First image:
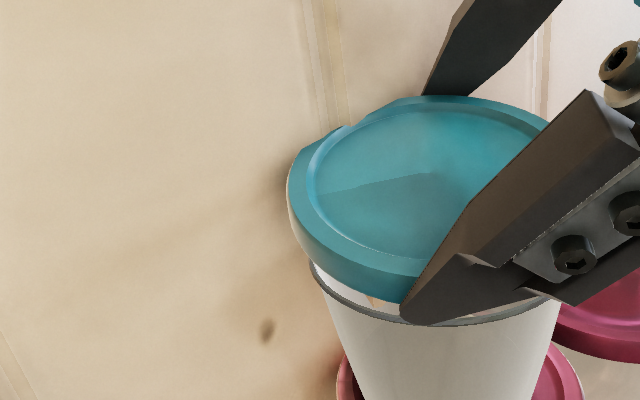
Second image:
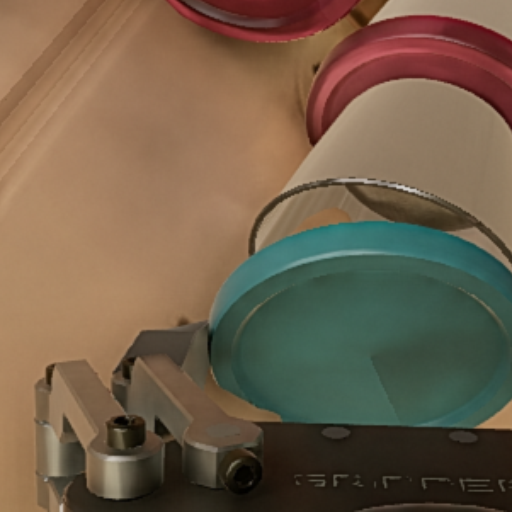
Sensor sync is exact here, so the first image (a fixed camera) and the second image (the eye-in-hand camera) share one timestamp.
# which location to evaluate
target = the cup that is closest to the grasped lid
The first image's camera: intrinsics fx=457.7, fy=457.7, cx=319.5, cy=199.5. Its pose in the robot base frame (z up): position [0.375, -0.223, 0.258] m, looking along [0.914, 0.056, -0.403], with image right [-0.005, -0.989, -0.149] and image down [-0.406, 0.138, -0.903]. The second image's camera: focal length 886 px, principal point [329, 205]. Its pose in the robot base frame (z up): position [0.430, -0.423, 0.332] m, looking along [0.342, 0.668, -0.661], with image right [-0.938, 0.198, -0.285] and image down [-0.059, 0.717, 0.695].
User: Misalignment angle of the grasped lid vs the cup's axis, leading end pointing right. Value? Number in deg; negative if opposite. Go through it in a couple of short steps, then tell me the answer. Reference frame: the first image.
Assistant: Leading end at [429, 190]
10 mm back along its center line: [430, 162]
If it were straight, that would be at [427, 157]
The difference has a component of 2.1 px right
At about 3.75 px/mm, that's 2.1 / 3.75 = 0.6 mm
Its rear end leans asin(0.6 / 10) = 3° that way, so its leading end points left
So: -3
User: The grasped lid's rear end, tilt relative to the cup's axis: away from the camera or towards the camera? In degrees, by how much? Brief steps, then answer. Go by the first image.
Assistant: If it were straight, the grasped lid would be seen about 66° from end-on
It's seen about 50° from end-on
Its rear end leans 66 - 50 = 16° towards the camera, so its leading end points away from the camera
So: towards, 16°
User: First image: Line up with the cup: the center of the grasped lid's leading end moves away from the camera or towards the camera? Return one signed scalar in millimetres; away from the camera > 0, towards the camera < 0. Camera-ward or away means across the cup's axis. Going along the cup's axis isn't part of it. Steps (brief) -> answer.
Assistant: The first image: leading end at [429, 190], cup at [433, 238]
The second image: leading end at [369, 336], cup at [383, 287]
Let g be the gap along the axis, d the offset away from the first image's camera, and s the offset to the right in the first image
s ≈ -0.3 mm
In the first image it looks 13.6 mm out along the axis: 0.87 g + 0.5 d = 13.6
In the second image it looks 0.6 mm across the axis (right is positive): -0.99 d - 0.16 s = 0.6
Solving: g = 16.0 mm, d = -0.6 mm
So: 0.6
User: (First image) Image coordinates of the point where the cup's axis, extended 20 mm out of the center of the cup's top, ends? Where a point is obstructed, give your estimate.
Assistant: [430, 176]
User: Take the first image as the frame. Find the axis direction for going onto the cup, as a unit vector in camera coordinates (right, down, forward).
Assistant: [0.15, 0.90, 0.40]
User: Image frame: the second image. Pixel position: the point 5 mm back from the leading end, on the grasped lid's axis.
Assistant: [370, 352]
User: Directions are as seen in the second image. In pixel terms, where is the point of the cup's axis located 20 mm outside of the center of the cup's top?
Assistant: [363, 347]
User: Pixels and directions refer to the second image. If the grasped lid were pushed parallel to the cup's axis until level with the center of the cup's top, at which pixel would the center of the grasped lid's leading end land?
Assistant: [385, 288]
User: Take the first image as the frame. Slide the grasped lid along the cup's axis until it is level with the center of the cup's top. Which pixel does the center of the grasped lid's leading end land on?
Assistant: [432, 239]
